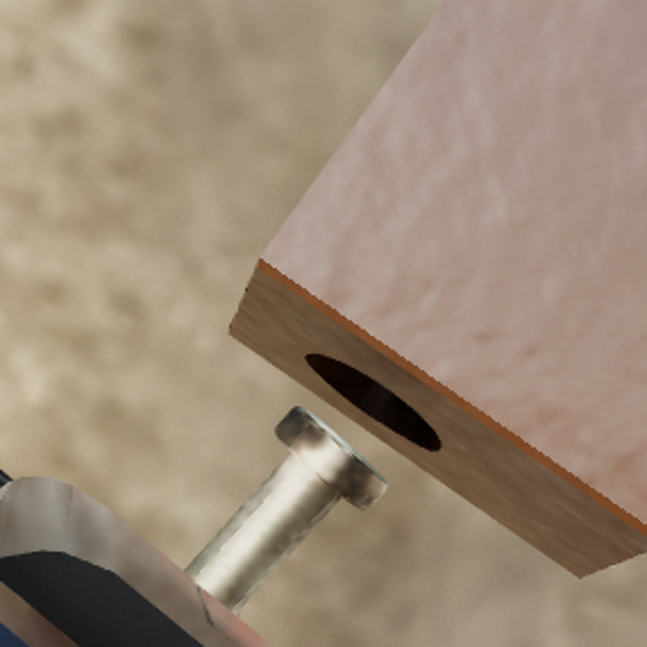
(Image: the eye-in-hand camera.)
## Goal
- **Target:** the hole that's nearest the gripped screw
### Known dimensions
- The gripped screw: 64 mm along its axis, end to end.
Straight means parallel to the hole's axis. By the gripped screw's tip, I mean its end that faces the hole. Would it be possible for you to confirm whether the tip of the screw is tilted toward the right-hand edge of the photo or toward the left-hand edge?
It is tilted toward the right-hand edge.
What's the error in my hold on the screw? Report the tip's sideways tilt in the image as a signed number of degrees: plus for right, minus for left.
7°
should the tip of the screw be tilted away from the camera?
yes
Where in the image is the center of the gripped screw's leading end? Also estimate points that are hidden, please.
(344, 442)
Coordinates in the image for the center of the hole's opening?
(374, 400)
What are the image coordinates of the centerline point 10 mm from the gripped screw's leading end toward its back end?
(257, 539)
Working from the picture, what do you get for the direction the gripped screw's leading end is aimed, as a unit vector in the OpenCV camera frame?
[0.65, -0.74, -0.17]
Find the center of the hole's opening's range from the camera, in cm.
16.9 cm
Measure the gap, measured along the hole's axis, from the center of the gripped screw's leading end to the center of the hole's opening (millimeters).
4.1 mm
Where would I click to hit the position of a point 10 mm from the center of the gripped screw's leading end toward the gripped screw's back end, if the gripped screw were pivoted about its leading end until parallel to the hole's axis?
(270, 547)
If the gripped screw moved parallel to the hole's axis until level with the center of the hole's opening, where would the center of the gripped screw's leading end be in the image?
(375, 400)
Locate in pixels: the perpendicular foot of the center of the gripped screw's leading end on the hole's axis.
(344, 443)
